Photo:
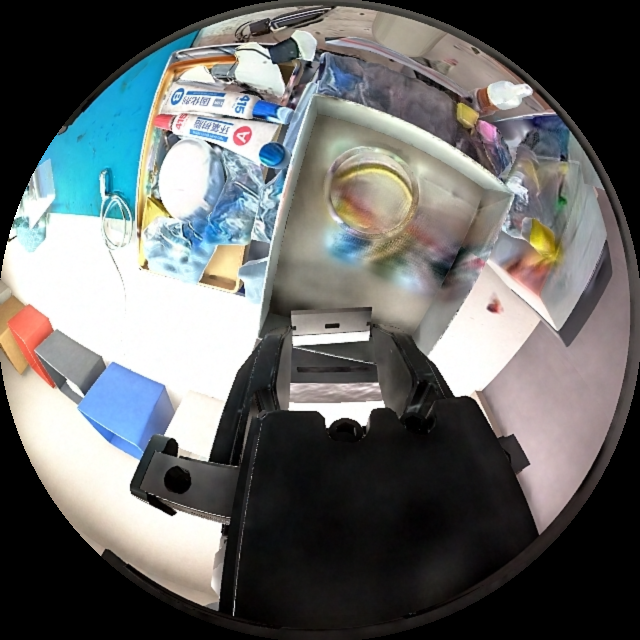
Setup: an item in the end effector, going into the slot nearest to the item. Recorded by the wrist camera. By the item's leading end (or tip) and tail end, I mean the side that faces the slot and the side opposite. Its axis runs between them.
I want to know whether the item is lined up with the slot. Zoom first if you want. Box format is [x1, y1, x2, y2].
[240, 270, 410, 440]
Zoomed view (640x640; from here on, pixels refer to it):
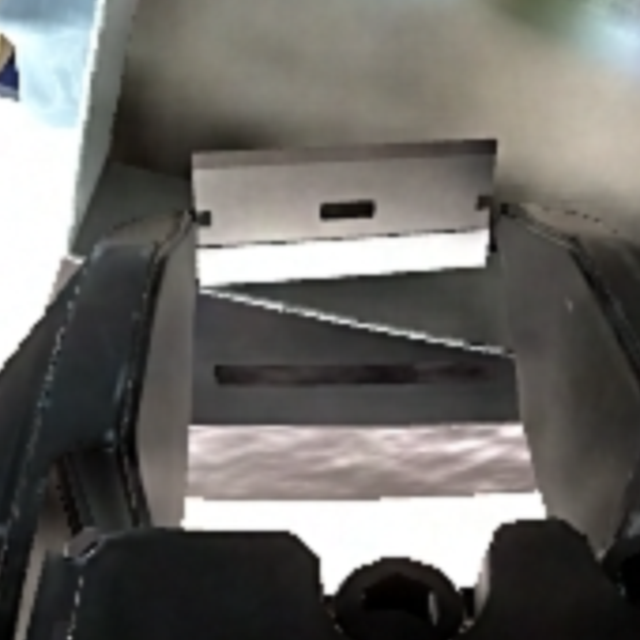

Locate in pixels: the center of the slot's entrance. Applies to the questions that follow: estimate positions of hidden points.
[356, 374]

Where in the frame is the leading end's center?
[345, 275]

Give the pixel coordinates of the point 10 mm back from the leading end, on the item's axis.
[347, 211]

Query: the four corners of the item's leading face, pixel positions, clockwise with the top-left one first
[199, 282], [482, 262], [484, 266], [199, 286]

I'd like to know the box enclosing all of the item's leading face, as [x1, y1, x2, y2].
[199, 262, 484, 286]

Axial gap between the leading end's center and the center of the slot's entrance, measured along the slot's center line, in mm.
17.8 mm

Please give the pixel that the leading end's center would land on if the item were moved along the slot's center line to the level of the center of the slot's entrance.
[342, 365]

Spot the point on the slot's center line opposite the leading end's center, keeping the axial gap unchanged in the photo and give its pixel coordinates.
[361, 284]

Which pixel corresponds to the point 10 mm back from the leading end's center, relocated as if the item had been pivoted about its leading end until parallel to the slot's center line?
[346, 215]

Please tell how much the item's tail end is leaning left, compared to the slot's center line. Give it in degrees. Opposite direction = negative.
0

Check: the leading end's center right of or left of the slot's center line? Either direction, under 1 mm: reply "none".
left

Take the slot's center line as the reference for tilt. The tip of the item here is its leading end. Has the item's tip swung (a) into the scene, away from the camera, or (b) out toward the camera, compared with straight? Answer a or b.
b

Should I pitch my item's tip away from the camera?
Yes.

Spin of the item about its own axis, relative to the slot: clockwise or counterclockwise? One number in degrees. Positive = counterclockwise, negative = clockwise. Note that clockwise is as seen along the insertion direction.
7

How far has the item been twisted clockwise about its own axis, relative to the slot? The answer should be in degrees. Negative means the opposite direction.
-7

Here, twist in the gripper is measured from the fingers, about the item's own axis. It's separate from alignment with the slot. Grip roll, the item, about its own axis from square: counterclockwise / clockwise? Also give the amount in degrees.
6 degrees counterclockwise

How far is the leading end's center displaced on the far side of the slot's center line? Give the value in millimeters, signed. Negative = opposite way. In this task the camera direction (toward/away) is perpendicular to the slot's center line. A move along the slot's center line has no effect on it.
1.8

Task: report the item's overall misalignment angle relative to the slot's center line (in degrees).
6
